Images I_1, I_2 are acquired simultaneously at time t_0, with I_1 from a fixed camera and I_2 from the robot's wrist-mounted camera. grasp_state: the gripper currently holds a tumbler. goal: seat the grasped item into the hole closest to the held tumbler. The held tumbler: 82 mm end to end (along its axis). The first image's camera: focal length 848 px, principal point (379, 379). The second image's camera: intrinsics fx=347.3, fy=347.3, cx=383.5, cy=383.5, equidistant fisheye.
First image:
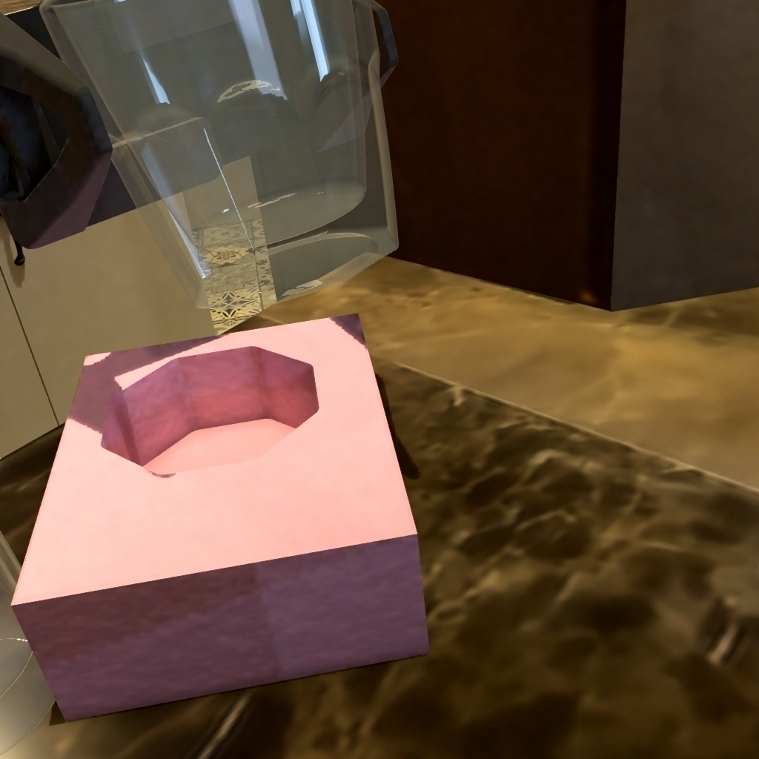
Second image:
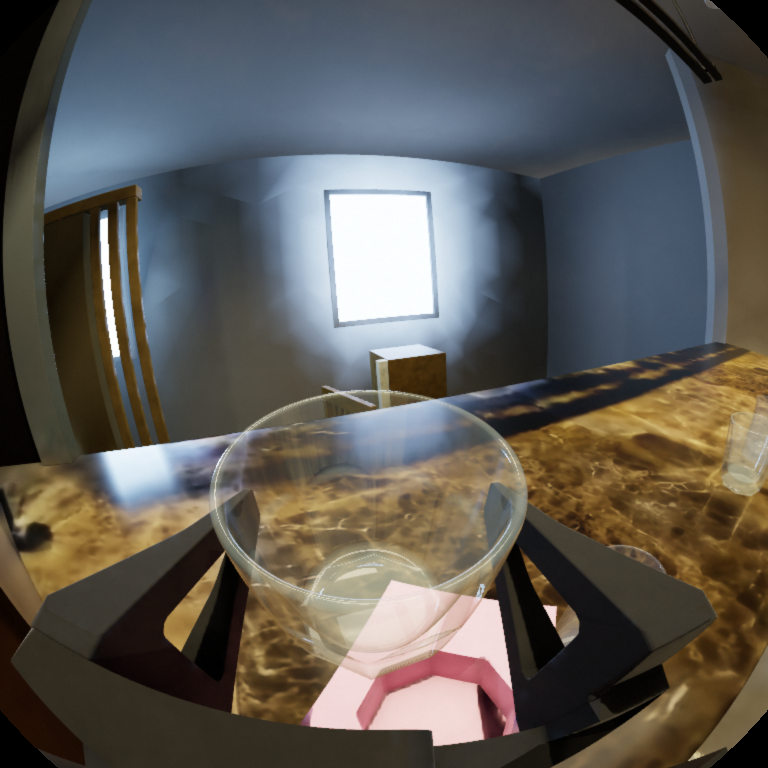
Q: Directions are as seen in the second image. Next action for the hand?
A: Tilt the tumbler's back end 4° left and 11° away from the camera, pivoting on its lower end. Move the tumbler 25.7 mm right and 29.2 mm towards the camera. Then push it straight in.
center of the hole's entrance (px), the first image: (211, 403)
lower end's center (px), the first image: (296, 268)
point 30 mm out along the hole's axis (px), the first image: (192, 324)
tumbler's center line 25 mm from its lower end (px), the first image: (269, 184)
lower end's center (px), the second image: (372, 610)
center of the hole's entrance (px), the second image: (438, 711)
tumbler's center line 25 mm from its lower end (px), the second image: (371, 581)
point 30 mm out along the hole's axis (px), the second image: (441, 687)
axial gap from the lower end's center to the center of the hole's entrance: 50.7 mm
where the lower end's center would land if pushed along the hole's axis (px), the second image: (381, 665)
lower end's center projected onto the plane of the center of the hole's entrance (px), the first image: (320, 413)
